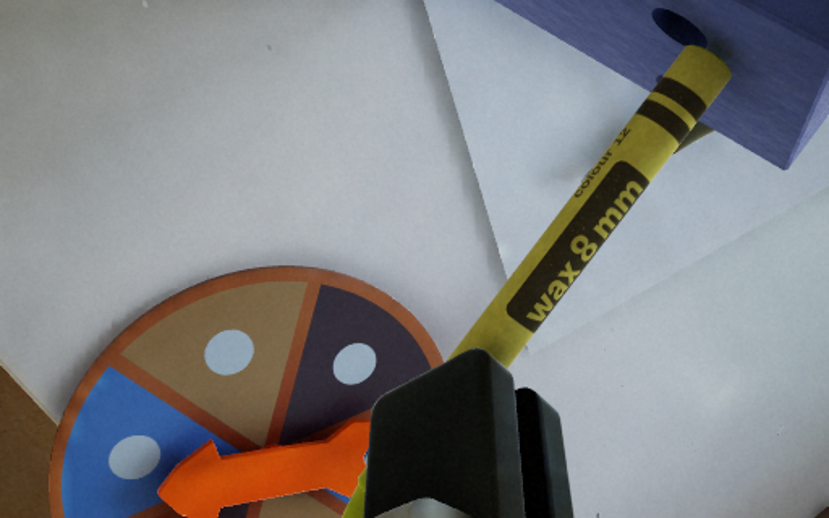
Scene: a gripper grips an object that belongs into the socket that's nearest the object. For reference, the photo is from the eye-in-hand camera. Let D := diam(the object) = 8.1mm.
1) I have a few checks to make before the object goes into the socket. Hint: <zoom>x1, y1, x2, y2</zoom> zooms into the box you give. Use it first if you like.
<zoom>559, 0, 829, 270</zoom>
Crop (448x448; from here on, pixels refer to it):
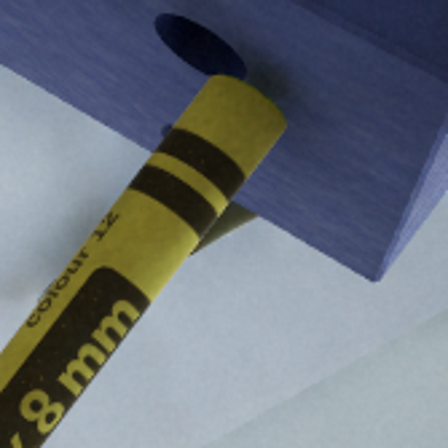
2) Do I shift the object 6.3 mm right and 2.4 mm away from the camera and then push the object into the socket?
No. That move goes the wrong way. Swing the object's back end 2° toward the camera, pivoting on its leading end. Move the object 6.3 mm left and 2.4 mm away from the camera. Then slide it straight in.
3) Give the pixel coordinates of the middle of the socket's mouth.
(200, 48)
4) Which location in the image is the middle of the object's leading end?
(250, 100)
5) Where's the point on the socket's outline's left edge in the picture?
(154, 18)
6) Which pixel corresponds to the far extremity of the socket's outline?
(189, 65)
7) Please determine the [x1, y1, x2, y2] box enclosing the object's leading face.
[211, 71, 289, 128]
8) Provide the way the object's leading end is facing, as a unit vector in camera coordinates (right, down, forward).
[0.60, -0.80, -0.07]
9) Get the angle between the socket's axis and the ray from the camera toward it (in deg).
70°
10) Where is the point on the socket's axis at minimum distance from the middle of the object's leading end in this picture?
(185, 68)
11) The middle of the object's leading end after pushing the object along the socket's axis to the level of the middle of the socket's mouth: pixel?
(264, 80)
